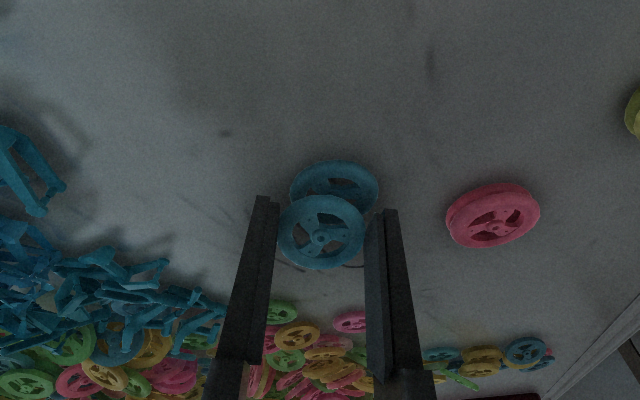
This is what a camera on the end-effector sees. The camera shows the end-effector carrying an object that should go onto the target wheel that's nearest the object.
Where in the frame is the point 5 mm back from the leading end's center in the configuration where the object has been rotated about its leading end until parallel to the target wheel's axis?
[320, 241]

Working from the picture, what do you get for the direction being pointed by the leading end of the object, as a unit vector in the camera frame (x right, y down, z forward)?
[-0.03, -0.53, 0.85]

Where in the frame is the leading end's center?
[320, 229]

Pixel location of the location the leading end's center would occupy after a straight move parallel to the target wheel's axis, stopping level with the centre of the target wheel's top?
[319, 214]

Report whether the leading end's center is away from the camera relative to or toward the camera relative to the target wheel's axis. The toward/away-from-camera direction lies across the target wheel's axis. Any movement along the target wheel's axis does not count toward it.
Away

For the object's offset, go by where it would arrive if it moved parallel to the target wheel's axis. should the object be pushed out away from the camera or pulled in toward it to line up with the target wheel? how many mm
pulled in toward the camera, 7.4 mm

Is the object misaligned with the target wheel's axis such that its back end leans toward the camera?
Yes

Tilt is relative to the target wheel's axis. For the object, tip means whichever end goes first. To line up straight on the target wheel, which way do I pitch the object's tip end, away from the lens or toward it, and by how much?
Toward the lens, 16°

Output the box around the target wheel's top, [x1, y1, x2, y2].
[291, 168, 377, 226]

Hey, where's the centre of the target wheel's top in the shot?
[334, 200]

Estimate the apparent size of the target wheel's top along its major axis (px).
87 px

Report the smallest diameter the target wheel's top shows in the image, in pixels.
58 px
